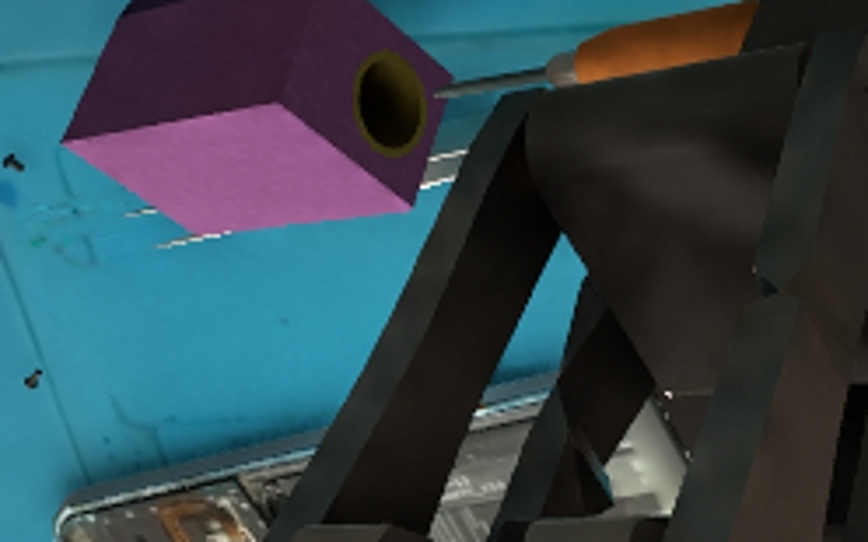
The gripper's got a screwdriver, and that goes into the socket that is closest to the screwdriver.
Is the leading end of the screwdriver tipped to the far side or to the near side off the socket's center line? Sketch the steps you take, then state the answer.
Leading end at (432, 93)
30 mm back along its center line: (618, 61)
If it were straight, that would be at (607, 62)
The difference has a component of 11.3 px to the far side
At about 4.39 px/mm, that's 11.3 / 4.39 = 2.6 mm
Its rear end leans asin(2.6 / 30) = 5° that way, so its leading end points to the near side
So: near side
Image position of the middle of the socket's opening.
(390, 103)
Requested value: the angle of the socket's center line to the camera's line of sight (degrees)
48 degrees
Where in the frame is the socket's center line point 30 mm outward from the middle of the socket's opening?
(557, 74)
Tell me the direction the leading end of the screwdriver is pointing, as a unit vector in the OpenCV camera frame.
[-0.83, 0.19, 0.53]
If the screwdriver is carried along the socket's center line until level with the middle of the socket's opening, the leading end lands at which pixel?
(389, 101)
